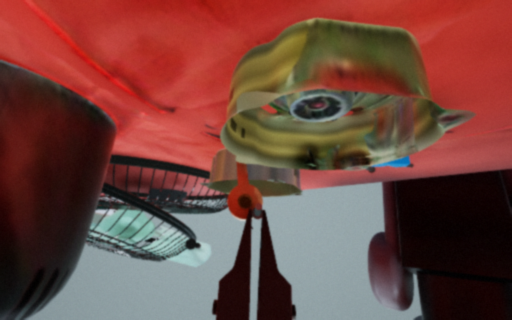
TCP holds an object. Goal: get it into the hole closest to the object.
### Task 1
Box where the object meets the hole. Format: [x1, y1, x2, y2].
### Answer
[210, 150, 310, 250]
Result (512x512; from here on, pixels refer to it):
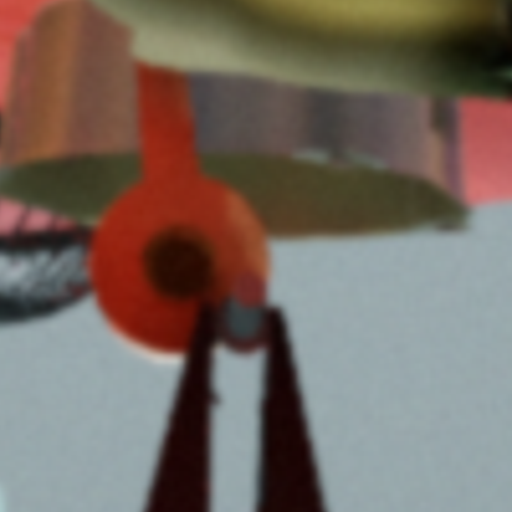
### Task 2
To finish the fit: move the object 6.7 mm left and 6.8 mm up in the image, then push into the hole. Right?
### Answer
Not yet. Swing the object's rear end 7° down in the image, pivoting on its leading end. Then make that move, and push it straight in.
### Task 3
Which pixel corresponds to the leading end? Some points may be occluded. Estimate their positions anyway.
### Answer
(242, 327)
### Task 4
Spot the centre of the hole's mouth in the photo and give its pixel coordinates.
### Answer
(180, 261)
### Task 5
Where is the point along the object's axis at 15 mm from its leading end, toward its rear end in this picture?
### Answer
(248, 296)
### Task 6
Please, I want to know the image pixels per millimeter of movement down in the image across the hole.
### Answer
9.4
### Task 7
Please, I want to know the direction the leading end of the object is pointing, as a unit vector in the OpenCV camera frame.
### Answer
[-0.03, 0.40, 0.92]
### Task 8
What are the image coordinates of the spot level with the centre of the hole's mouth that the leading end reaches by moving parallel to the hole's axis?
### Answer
(242, 327)
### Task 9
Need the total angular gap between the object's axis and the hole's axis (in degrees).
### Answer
7°
